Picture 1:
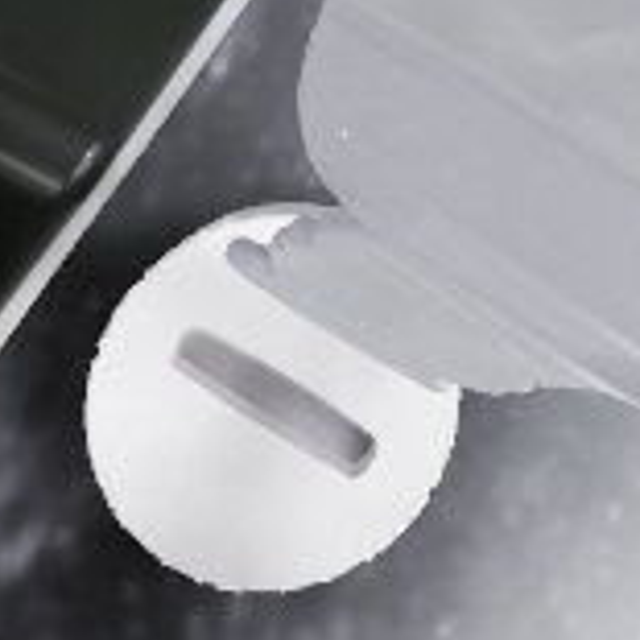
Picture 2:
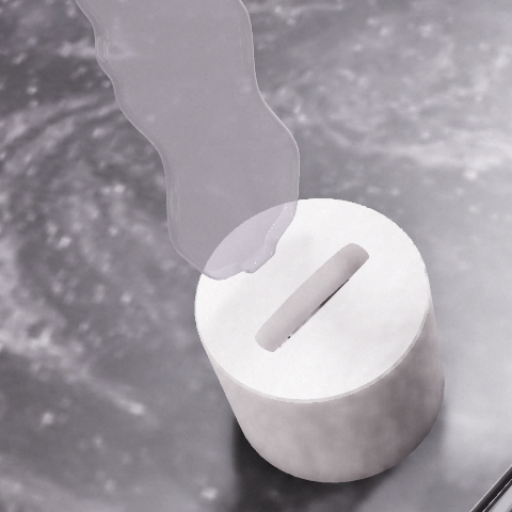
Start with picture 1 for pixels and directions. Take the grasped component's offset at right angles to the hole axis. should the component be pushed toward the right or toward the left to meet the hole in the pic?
toward the left
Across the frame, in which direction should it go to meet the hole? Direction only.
left
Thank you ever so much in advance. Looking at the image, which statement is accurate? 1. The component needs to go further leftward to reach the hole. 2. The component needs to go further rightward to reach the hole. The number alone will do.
1
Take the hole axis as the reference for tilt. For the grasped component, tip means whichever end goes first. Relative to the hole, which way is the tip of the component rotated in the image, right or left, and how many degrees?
Left, 9 degrees
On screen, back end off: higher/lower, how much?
Higher, 6°
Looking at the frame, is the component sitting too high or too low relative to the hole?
Too high
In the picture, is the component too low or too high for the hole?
It's too high in the picture.
